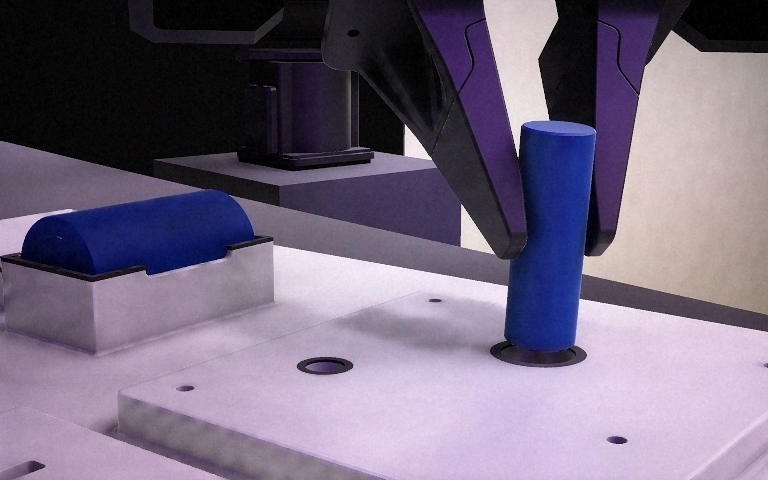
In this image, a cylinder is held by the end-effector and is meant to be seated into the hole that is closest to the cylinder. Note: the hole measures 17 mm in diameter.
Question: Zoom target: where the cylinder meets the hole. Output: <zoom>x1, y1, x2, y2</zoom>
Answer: <zoom>330, 40, 700, 410</zoom>
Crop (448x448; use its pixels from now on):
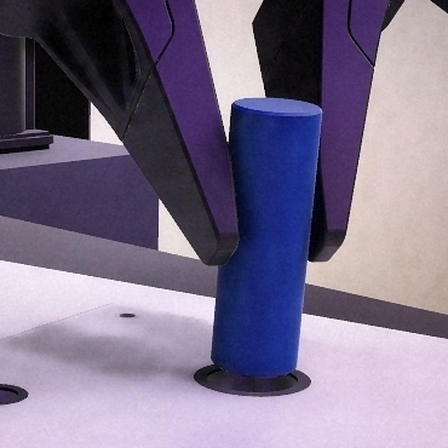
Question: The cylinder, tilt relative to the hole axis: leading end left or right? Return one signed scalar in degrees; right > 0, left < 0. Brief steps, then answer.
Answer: Leading end at (253, 363)
30 mm back along its center line: (267, 209)
If it were straight, that would be at (259, 206)
The difference has a component of 8.4 px right
At about 5.53 px/mm, that's 8.4 / 5.53 = 1.5 mm
Its top leans asin(1.5 / 30) = 3° that way, so its leading end points left
=> -3
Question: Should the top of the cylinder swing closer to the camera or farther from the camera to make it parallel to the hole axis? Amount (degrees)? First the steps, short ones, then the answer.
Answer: If it were straight, the cylinder would be seen about 73° from end-on
It's seen about 70° from end-on
Its top leans 73 - 70 = 3° closer to the camera, so its leading end points farther from the camera
=> Farther, 3°
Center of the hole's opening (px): (252, 378)
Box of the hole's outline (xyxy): [206, 365, 297, 392]
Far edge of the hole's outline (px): (252, 365)
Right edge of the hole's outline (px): (298, 380)
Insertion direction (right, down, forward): [-0.01, 0.98, 0.20]
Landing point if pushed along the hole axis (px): (252, 378)
